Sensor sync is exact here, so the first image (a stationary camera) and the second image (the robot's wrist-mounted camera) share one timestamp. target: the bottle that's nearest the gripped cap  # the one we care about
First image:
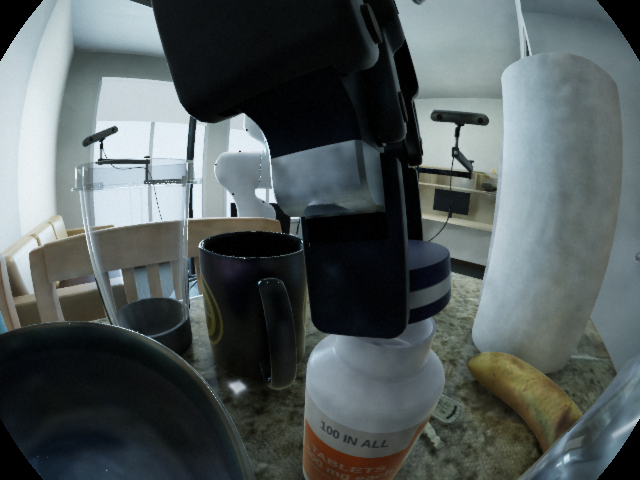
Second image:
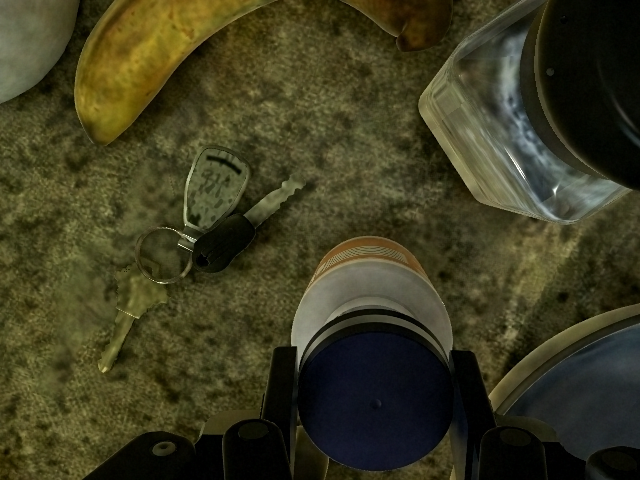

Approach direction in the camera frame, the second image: [0.07, -0.10, 0.99]
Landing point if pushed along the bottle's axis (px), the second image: [373, 368]
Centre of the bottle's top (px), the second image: [372, 360]
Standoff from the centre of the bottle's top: 8 mm
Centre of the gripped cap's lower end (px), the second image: [373, 378]
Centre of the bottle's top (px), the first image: [388, 318]
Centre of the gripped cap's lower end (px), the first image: [385, 294]
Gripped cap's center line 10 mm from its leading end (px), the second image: [375, 397]
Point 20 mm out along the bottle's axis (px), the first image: [398, 258]
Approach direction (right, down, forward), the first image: [-0.06, 0.97, 0.23]

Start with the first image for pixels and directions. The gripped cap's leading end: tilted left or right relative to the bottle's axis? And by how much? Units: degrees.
Right, 10 degrees

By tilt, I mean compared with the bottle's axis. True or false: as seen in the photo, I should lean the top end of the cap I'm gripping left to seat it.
False
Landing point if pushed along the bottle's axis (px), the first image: [381, 317]

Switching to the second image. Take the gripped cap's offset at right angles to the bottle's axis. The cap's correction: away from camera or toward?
Toward the camera.

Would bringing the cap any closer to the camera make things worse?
No
